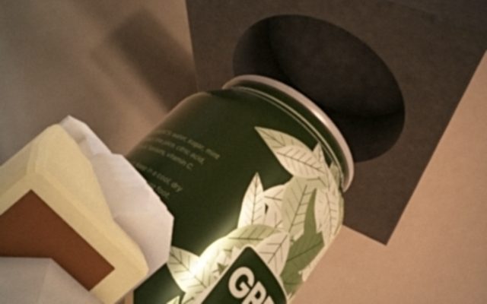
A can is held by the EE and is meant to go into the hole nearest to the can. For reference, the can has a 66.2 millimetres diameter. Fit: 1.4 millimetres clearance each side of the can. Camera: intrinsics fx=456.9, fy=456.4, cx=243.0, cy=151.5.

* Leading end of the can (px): [283, 138]
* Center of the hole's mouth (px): [311, 97]
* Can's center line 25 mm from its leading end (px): [240, 188]
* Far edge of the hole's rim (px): [281, 140]
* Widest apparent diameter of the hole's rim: 188 px
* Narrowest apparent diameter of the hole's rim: 127 px
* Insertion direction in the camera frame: [0.51, -0.69, 0.51]
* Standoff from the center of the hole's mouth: 23 mm
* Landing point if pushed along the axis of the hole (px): [312, 97]
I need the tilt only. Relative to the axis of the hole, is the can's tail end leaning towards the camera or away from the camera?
Away
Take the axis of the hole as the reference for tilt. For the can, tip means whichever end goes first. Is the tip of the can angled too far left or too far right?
Too far right
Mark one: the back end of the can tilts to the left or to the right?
left
